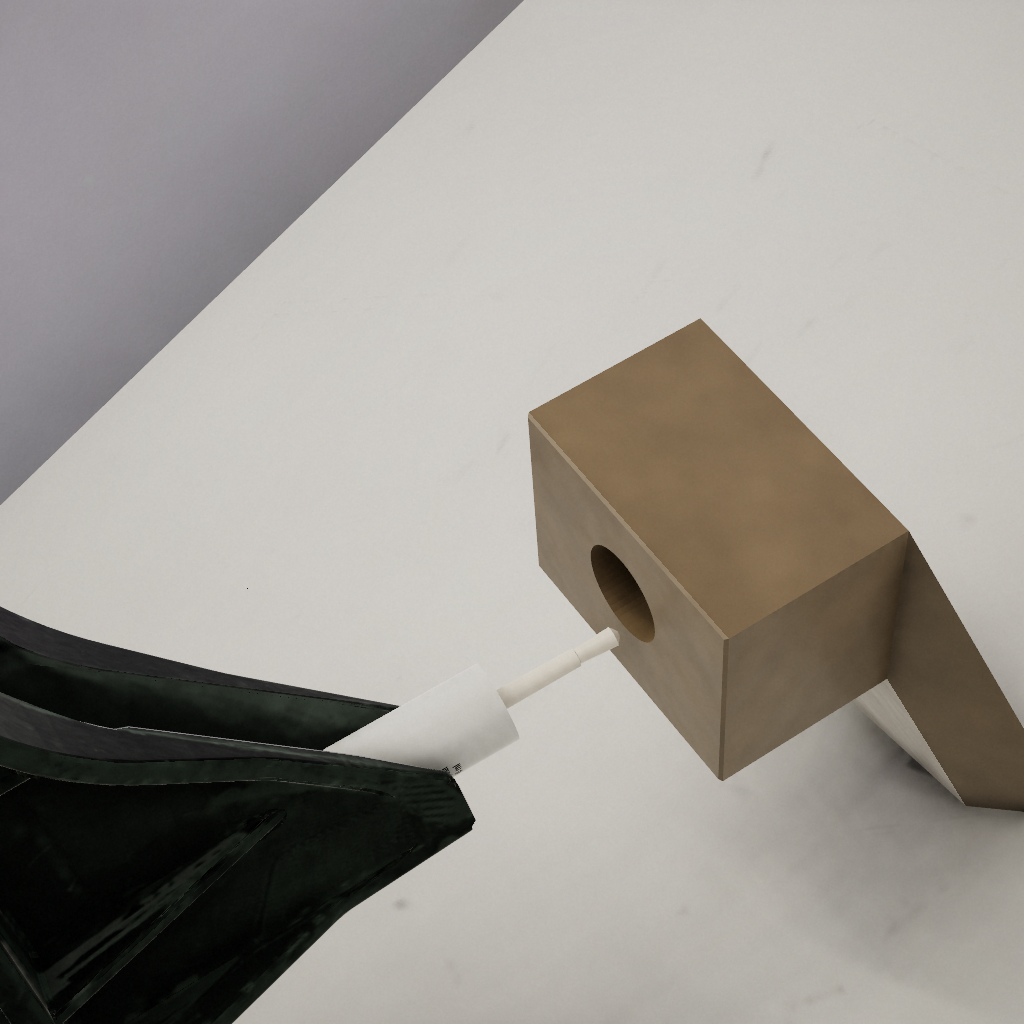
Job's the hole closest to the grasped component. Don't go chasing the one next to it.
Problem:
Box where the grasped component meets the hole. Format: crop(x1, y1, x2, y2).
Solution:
crop(310, 450, 690, 830)
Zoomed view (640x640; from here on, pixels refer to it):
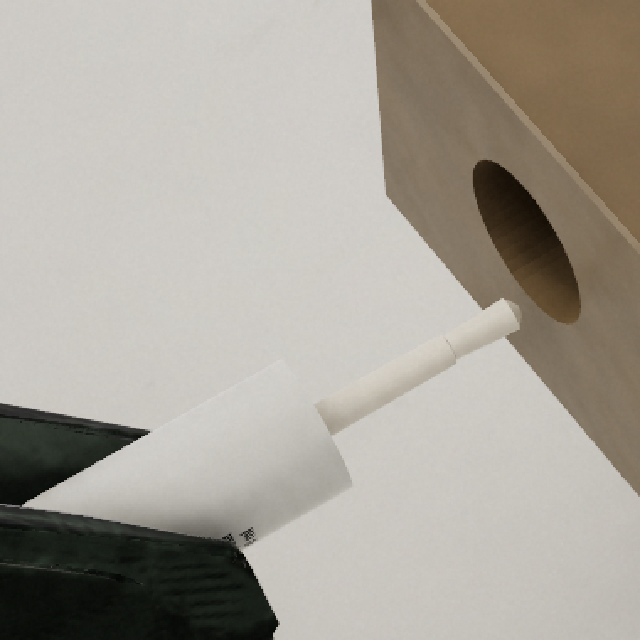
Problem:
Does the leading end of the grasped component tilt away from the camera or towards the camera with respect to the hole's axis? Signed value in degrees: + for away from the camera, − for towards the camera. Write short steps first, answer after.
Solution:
If it were straight, the grasped component would be seen about 72° from end-on
It's seen about 81° from end-on
Its rear end leans 81 - 72 = 9° away from the camera, so its leading end points towards the camera
So: -9
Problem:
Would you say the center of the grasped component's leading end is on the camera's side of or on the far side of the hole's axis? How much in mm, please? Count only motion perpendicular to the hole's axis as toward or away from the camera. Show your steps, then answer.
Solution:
Leading end at (519, 309), hole at (526, 242)
Gap along the axis ≈ 2.2 mm
Pushed straight in, it lands at (536, 299)
Its miss has a component of 20.1 px away from the camera
Scale that way ≈ 2.99 px/mm
Offset = 20.1 / 2.99 = 6.7 mm
So: 6.7 mm to the far side
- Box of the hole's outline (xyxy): [472, 159, 580, 324]
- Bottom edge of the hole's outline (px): (574, 323)
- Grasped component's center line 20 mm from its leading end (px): (355, 401)
